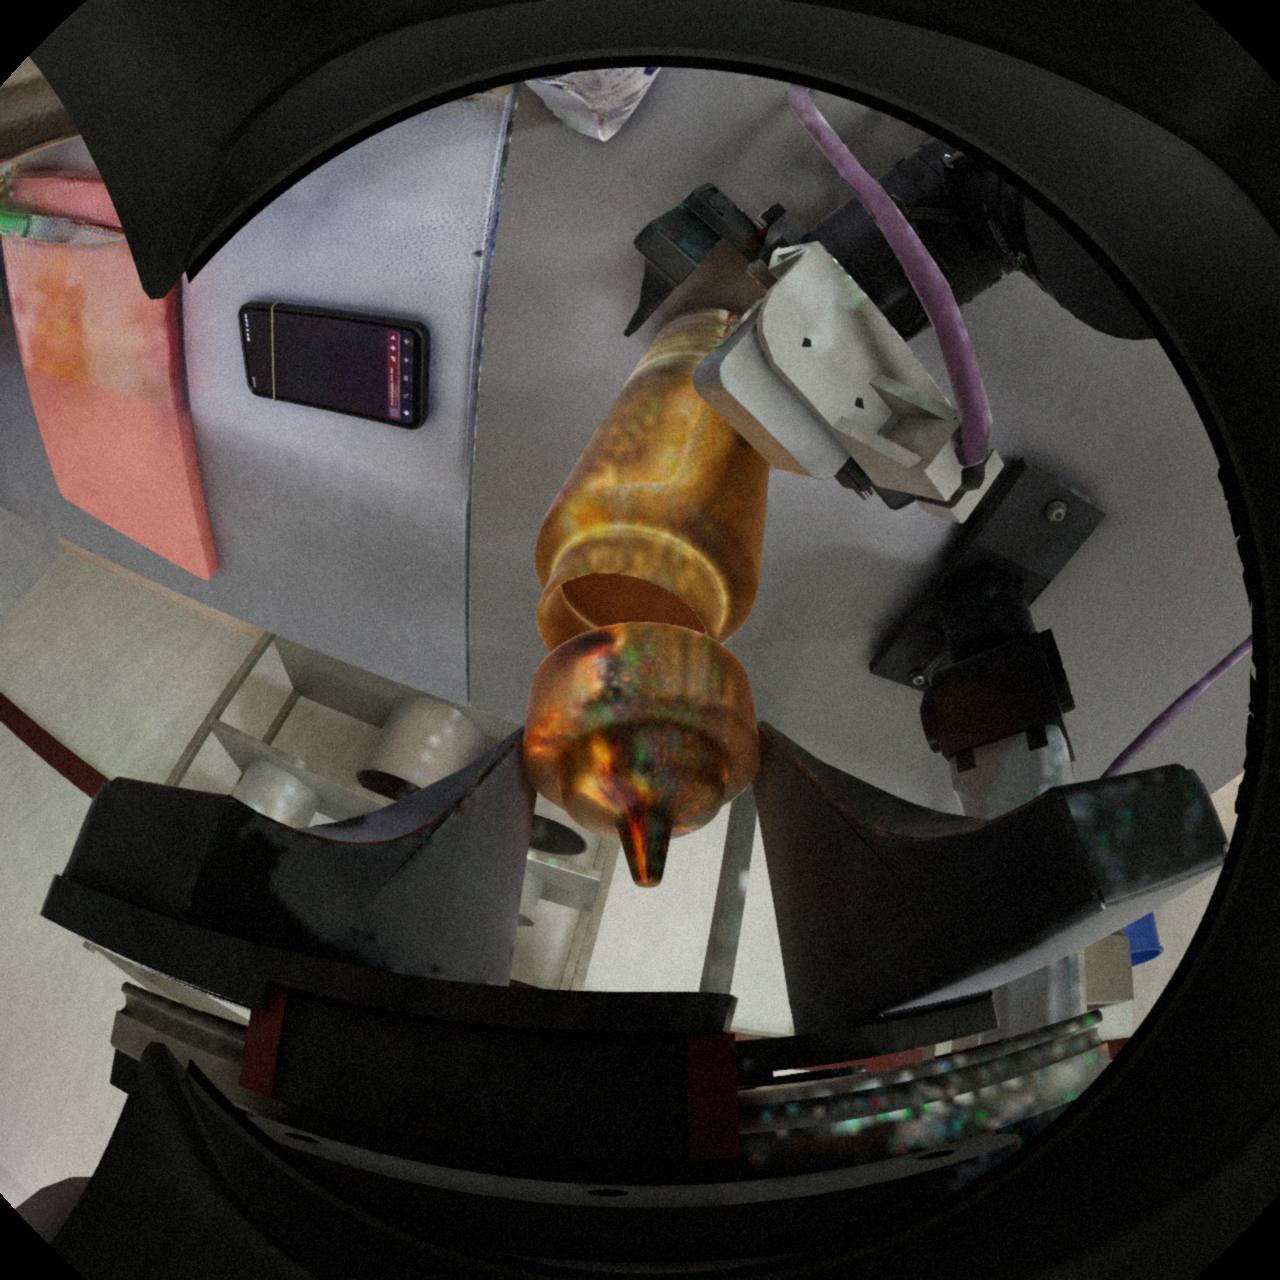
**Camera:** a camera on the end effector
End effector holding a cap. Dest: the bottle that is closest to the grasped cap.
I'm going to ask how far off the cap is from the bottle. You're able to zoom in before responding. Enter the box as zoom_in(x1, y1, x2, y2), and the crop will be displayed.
zoom_in(420, 400, 860, 840)
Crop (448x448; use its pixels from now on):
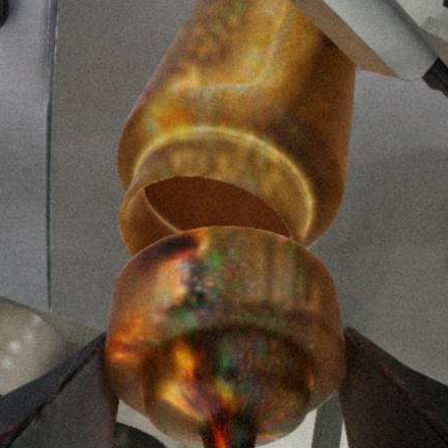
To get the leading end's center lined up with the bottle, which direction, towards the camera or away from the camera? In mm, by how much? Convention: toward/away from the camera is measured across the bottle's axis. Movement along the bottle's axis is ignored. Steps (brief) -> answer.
Leading end at [224, 308], bottle at [206, 245]
Gap along the axis ≈ 18.1 mm
Pushed straight on, it lands at [238, 255]
Its miss has a component of 0.9 px away from the camera
Scale that way ≈ 2.39 px/mm
Offset = 0.9 / 2.39 = 0.4 mm
So: 0.4 mm towards
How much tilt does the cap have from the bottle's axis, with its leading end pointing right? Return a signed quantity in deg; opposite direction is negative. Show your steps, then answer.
Leading end at [224, 308]
30 mm back along its center line: [226, 411]
If it were straight, that would be at [196, 413]
The difference has a component of 28.4 px right
At about 4.48 px/mm, that's 28.4 / 4.48 = 6.3 mm
Its rear end leans asin(6.3 / 30) = 12° that way, so its leading end points left
So: -12
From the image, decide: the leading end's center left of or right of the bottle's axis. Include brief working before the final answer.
Leading end at [224, 308], bottle at [206, 245]
Gap along the axis ≈ 18.1 mm
Pushed straight on, it lands at [238, 255]
Its miss has a component of 33.6 px right
Scale that way ≈ 3.68 px/mm
Offset = 33.6 / 3.68 = 9.1 mm
So: Right
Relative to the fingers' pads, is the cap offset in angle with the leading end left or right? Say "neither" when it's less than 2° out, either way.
neither
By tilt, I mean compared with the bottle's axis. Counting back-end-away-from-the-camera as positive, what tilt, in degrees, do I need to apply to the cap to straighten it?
6 degrees
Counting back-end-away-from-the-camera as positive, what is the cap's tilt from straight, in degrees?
-6 degrees
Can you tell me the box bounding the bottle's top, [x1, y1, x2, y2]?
[117, 172, 300, 303]
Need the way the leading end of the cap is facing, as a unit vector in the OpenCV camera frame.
[-0.02, -0.69, 0.72]
